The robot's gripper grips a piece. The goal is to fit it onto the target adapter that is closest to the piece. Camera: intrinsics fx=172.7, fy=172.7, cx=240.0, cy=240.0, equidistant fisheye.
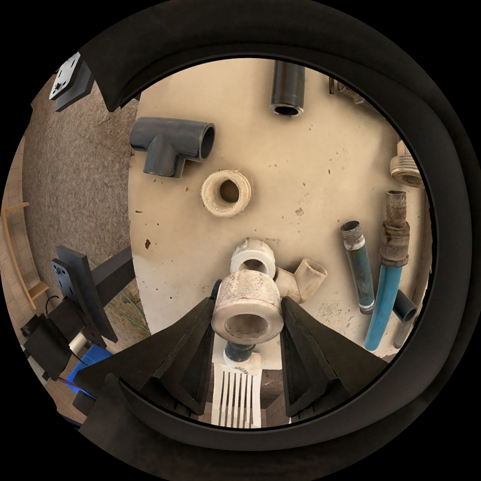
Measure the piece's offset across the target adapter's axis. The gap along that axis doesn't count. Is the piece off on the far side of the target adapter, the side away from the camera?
No

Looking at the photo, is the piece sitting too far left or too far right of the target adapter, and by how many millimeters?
Too far left, 2 mm

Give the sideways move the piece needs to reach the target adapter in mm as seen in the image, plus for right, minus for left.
+2 mm

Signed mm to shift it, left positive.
-2 mm

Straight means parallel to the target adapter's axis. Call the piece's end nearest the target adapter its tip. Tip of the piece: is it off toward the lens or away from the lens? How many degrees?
Toward the lens, 6°

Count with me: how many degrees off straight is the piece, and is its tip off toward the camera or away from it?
6 degrees, toward the camera.
